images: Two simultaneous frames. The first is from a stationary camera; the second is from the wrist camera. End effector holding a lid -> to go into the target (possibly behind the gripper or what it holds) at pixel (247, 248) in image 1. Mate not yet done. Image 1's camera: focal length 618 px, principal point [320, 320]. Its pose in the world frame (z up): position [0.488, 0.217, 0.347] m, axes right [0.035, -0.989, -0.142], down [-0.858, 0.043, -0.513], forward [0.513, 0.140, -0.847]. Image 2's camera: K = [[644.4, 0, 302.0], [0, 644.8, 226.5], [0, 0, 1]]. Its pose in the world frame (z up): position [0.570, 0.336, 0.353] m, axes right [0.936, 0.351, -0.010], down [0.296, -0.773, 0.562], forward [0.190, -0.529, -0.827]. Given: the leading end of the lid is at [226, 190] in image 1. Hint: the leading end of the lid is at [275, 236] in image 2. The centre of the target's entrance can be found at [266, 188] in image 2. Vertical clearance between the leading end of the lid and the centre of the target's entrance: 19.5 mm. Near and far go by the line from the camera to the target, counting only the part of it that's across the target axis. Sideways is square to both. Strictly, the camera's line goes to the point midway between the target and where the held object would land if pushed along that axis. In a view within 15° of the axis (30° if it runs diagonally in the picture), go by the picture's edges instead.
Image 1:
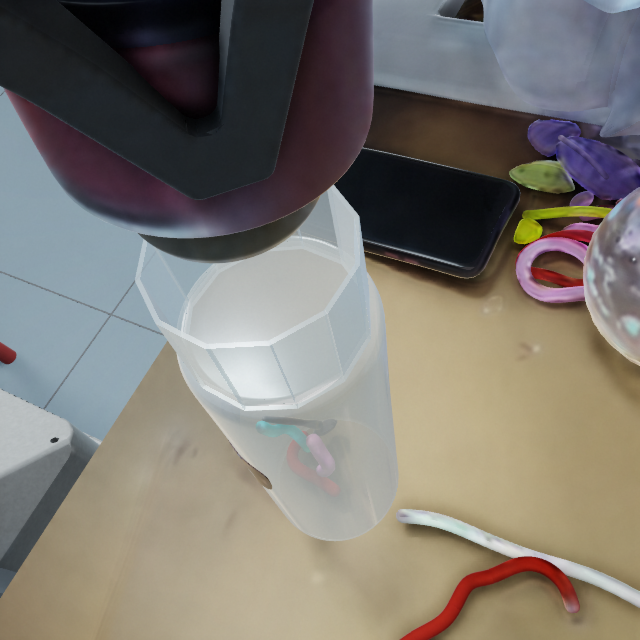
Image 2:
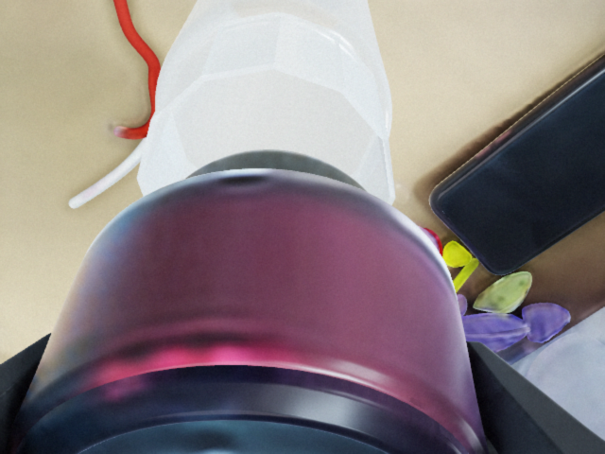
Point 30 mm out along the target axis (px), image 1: [215, 167]
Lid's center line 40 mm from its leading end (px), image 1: [186, 40]
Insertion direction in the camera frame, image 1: [0.14, 0.51, 0.85]
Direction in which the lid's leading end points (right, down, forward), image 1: [0.06, 0.53, 0.85]
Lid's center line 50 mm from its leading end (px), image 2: [256, 441]
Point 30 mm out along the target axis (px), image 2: [258, 264]
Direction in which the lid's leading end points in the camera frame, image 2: [0.02, -0.63, 0.78]
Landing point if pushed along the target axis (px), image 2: [278, 189]
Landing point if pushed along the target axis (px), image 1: [246, 240]
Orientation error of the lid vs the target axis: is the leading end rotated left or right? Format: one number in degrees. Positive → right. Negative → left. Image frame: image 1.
-5
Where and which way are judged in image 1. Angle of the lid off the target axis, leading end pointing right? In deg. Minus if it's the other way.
-5
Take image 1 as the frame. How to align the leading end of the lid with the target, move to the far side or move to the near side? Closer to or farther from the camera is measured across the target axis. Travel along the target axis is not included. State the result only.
Near side
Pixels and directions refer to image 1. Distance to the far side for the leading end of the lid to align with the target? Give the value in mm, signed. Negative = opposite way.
-2.9
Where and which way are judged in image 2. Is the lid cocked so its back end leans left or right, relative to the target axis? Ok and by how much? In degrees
0 deg
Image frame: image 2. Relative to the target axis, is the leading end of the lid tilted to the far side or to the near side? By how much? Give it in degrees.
Near side, 5 deg
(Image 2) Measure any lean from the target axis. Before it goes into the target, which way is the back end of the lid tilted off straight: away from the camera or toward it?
The back end is tilted 5° away from the camera.
